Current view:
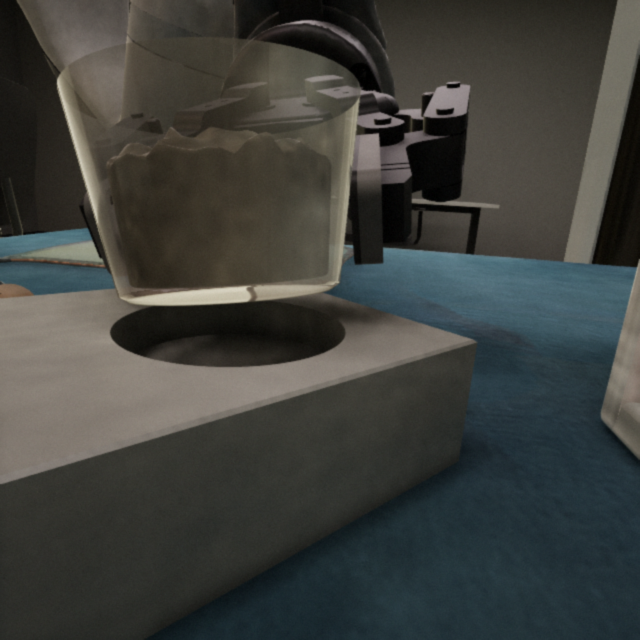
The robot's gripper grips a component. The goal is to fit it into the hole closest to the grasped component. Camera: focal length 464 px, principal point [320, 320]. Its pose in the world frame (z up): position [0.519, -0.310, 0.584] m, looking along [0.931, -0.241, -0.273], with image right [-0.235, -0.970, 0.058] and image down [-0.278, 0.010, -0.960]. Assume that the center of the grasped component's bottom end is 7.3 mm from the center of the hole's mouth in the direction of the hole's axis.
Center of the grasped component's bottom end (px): [233, 293]
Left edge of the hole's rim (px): [113, 324]
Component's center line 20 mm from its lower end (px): [226, 201]
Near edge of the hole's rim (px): [232, 367]
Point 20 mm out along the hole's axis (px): [233, 235]
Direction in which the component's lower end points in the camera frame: [0.05, 0.99, 0.15]
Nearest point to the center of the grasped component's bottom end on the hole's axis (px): [233, 293]
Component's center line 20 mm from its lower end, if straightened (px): [234, 200]

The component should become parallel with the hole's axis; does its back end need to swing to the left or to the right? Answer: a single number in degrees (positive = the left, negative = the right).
-5

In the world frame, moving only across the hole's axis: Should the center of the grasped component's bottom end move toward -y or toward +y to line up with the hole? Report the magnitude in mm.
0 mm

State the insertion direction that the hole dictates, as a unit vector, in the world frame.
[0.00, 0.00, -1.00]

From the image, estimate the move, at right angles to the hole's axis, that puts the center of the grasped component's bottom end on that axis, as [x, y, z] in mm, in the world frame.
[-0.1, 0.1, 0.0]

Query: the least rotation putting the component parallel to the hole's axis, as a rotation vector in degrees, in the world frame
[4, -9, 0]

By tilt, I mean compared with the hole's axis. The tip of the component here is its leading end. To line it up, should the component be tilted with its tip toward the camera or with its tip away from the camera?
Tilt it 8° with its tip away from the camera.

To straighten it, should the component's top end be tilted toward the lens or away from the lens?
Toward the lens, 8 degrees.
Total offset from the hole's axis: 0 mm
